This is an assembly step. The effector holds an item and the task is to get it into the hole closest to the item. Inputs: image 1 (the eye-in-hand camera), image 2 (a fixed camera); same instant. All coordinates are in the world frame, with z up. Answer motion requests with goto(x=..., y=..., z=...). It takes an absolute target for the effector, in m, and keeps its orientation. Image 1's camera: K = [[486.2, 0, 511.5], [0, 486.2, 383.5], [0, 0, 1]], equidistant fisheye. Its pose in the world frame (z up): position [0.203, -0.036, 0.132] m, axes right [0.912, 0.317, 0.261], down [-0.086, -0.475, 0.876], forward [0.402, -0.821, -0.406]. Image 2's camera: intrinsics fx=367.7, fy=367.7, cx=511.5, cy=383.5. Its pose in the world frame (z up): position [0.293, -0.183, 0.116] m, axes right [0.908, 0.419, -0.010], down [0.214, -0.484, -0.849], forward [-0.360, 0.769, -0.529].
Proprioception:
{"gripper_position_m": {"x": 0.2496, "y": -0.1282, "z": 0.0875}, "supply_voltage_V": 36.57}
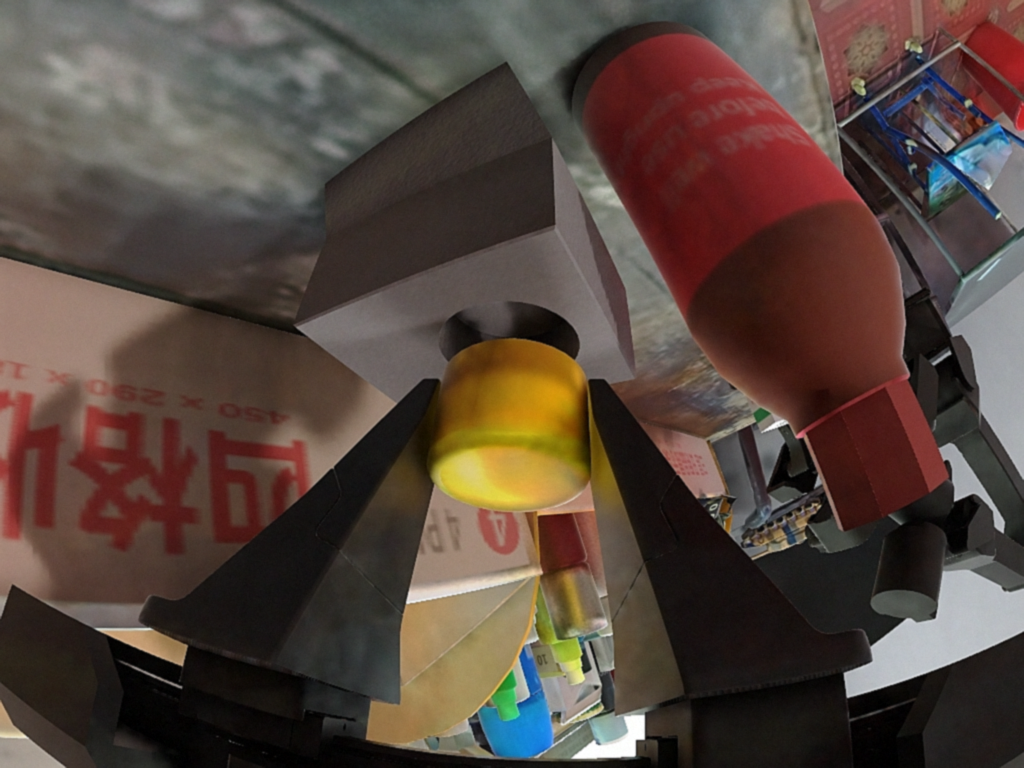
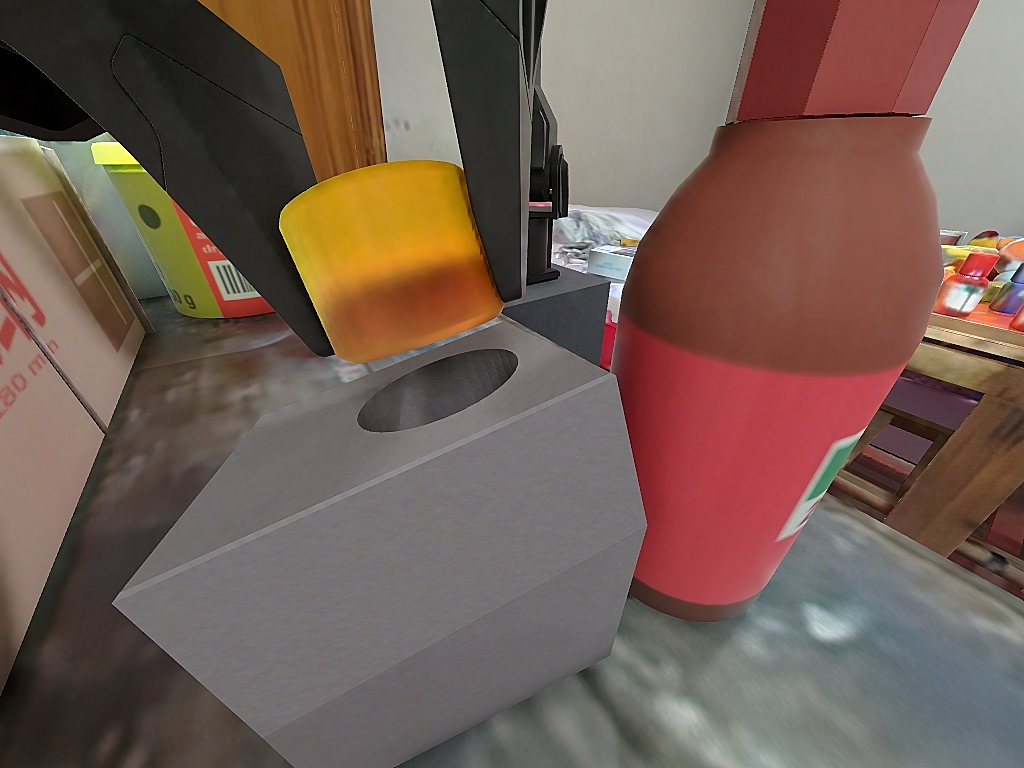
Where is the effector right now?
{"x": 0.2496, "y": -0.1282, "z": 0.0875}
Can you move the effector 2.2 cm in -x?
goto(x=0.2276, y=-0.1282, z=0.0875)
